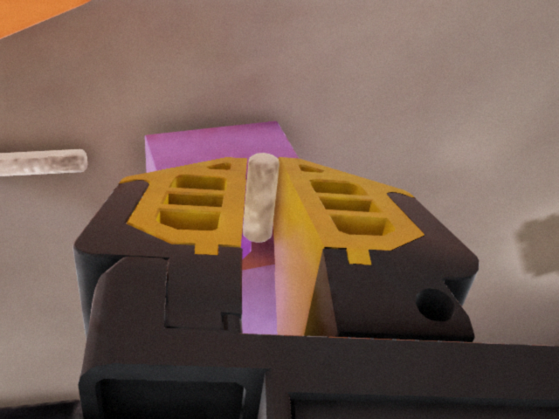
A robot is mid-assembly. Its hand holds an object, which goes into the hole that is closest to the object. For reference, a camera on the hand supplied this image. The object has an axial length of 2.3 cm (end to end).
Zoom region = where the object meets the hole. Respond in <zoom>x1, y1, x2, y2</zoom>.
<zoom>200, 130, 390, 320</zoom>
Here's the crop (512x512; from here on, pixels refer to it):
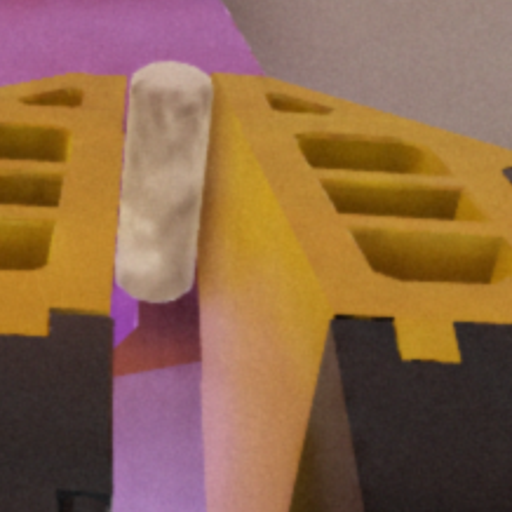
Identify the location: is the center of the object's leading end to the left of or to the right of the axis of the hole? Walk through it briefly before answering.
Leading end at (153, 286), hole at (77, 309)
Gap along the axis ≈ 4.4 mm
Pushed straight in, it lands at (149, 318)
Its miss has a component of 72.8 px right
Scale that way ≈ 10.02 px/mm
Offset = 72.8 / 10.02 = 7.3 mm
Final answer: Right
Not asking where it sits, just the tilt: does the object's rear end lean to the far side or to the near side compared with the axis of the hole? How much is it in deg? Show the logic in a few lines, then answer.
If it were straight, the object would be seen about 46° from end-on
It's seen about 58° from end-on
Its rear end leans 58 - 46 = 12° to the far side, so its leading end points to the near side
Final answer: 12° to the far side
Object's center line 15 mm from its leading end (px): (166, 151)
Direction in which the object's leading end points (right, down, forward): [-0.10, 0.87, 0.49]
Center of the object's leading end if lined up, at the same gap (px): (79, 277)
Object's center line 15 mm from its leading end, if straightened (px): (165, 169)
